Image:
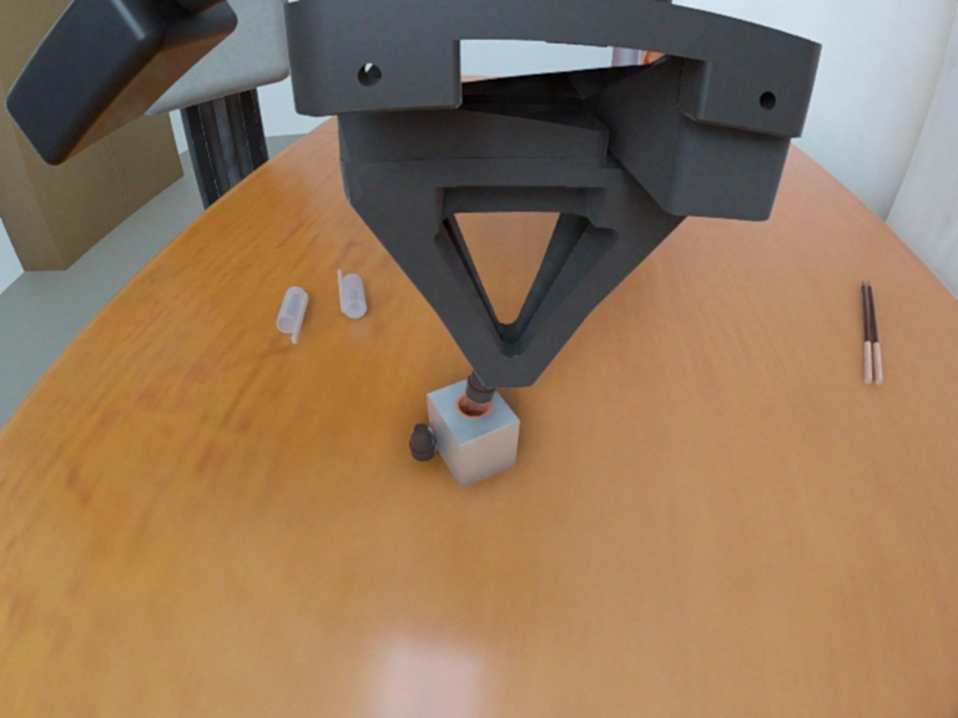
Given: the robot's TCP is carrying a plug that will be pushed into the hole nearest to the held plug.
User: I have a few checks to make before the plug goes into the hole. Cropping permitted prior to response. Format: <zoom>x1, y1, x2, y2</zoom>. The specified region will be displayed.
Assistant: <zoom>420, 340, 550, 470</zoom>
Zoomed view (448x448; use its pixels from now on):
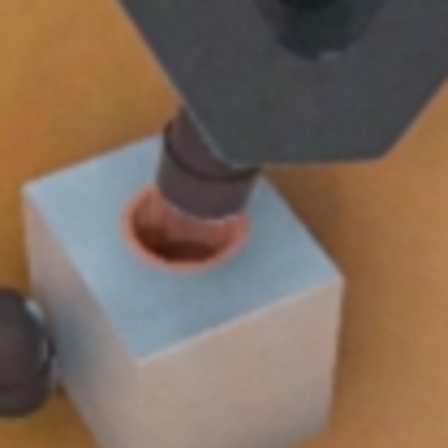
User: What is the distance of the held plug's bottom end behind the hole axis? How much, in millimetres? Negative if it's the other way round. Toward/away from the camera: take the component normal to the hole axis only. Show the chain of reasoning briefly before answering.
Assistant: Leading end at [203, 189], hole at [184, 222]
Gap along the axis ≈ 4.2 mm
Pushed straight in, it lands at [202, 221]
Its miss has a component of 0.8 px away from the viewer
Scale that way ≈ 8.26 px/mm
Offset = 0.8 / 8.26 = 0.1 mm
=> +0.1
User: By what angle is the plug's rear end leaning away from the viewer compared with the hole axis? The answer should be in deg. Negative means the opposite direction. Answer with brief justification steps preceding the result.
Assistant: If it were straight, the plug would be seen about 43° from end-on
It's seen about 45° from end-on
Its rear end leans 45 - 43 = 2° away from the viewer, so its leading end points toward the viewer
=> +2
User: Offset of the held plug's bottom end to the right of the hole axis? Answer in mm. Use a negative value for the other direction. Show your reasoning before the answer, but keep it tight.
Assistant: Leading end at [203, 189], hole at [184, 222]
Gap along the axis ≈ 4.2 mm
Pushed straight in, it lands at [202, 221]
Its miss has a component of 18.0 px to the right
Scale that way ≈ 11.17 px/mm
Offset = 18.0 / 11.17 = 1.6 mm
=> +1.6
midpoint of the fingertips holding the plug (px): [300, 133]
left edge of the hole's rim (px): [130, 222]
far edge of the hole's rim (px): [185, 182]
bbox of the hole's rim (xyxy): [130, 182, 239, 263]
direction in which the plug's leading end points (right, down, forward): [-0.17, 0.74, 0.65]
